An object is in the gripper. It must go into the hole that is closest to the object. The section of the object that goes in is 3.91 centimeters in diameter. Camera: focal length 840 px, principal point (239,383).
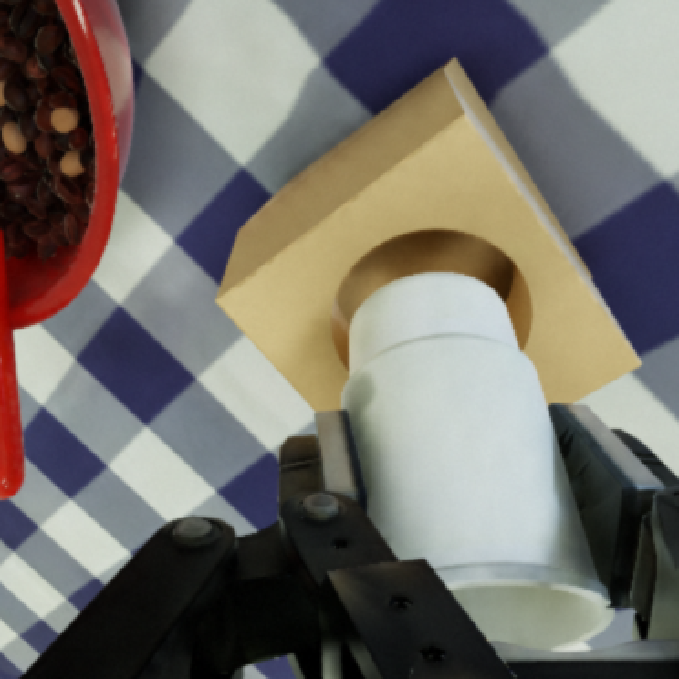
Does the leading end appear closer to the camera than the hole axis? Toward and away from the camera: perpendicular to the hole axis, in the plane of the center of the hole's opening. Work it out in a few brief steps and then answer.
Leading end at (424,312), hole at (429,322)
Gap along the axis ≈ 6.4 mm
Pushed straight in, it lands at (422,300)
Its miss has a component of 23.5 px closer to the camera
Scale that way ≈ 4.01 px/mm
Offset = 23.5 / 4.01 = 5.9 mm
=> yes

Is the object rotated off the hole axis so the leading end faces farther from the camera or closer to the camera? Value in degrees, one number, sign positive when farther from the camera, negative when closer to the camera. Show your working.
If it were straight, the object would be seen about 26° from end-on
It's seen about 52° from end-on
Its back end leans 52 - 26 = 26° farther from the camera, so its leading end points closer to the camera
=> -26

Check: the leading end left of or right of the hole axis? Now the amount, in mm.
left, 0.7 mm

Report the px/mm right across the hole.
4.5

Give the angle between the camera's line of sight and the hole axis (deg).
27 degrees

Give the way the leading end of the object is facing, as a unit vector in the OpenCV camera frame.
[0.00, -0.83, 0.56]

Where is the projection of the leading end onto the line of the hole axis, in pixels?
(432,335)
